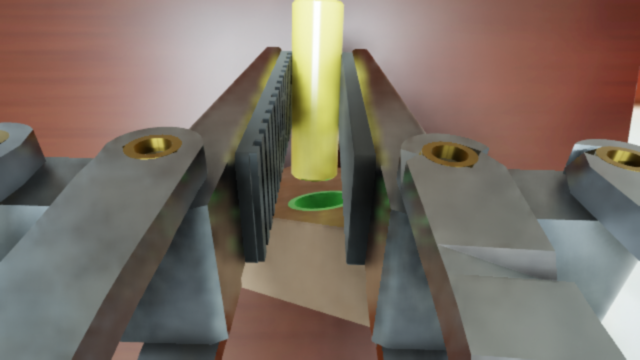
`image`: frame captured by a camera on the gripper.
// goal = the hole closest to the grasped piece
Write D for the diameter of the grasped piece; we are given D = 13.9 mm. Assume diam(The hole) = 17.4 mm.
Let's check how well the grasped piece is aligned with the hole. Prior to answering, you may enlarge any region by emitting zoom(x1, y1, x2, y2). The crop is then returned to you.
zoom(190, 0, 450, 260)
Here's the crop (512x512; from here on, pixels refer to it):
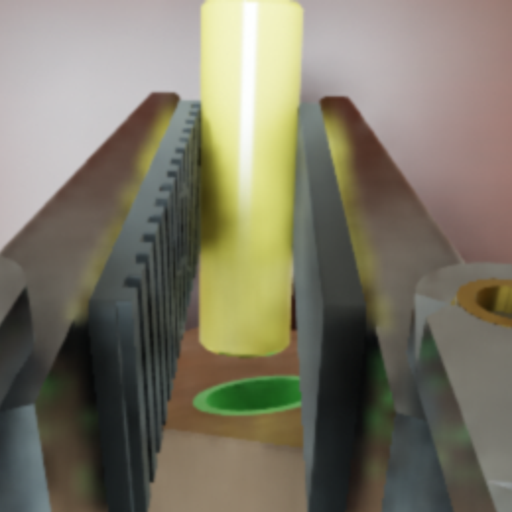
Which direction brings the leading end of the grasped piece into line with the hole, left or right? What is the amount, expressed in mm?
2 mm right
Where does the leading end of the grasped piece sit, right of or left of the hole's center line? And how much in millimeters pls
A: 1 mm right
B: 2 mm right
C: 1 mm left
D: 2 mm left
D
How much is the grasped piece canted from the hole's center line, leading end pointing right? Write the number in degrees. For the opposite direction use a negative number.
-7.5
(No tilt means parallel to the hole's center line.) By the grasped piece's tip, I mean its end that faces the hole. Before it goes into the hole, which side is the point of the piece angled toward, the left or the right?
It's angled toward the left.
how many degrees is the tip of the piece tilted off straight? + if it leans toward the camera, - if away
-5.4°
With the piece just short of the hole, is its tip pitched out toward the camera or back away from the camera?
Back away from the camera
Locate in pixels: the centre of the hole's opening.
(260, 393)
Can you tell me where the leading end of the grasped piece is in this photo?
(244, 352)
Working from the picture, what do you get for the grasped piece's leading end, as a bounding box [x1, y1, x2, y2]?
[203, 340, 285, 366]
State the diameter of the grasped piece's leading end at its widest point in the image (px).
83
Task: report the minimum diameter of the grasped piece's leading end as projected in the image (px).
25
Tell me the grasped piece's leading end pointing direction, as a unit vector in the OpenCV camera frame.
[-0.03, 0.95, 0.31]
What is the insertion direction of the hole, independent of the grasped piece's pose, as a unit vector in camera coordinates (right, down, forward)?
[0.11, 0.97, 0.22]
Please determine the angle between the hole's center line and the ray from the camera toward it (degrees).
74.4
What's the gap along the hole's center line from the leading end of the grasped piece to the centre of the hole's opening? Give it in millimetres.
7 mm
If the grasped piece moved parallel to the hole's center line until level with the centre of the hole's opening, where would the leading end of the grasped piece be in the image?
(249, 394)
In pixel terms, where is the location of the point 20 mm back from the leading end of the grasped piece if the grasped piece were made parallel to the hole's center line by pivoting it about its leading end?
(229, 223)
